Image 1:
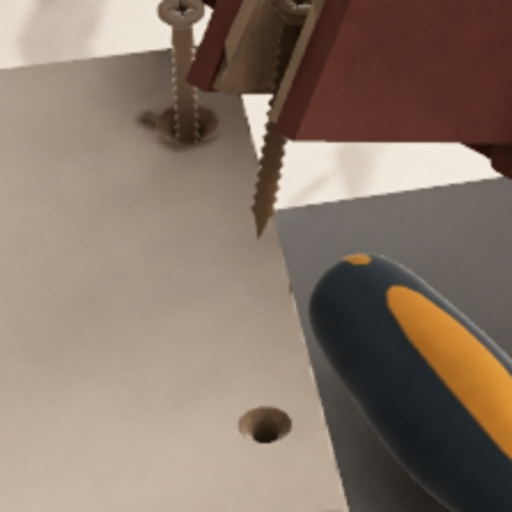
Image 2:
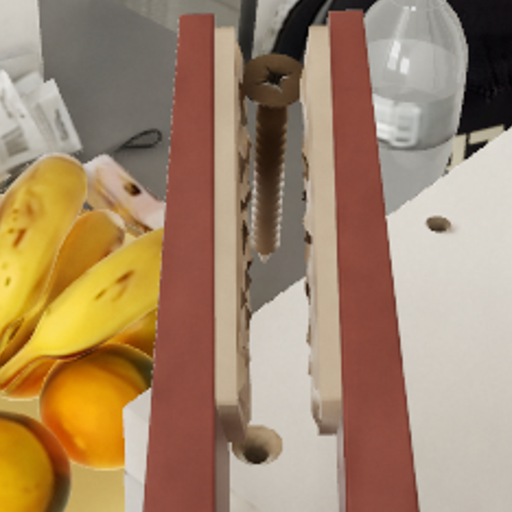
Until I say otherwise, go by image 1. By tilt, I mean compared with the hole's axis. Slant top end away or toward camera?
toward
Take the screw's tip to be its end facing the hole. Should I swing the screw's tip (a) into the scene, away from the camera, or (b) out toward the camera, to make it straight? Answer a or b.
a
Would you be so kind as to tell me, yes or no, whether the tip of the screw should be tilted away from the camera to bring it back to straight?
Yes
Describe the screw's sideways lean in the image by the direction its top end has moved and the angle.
Right, 10°
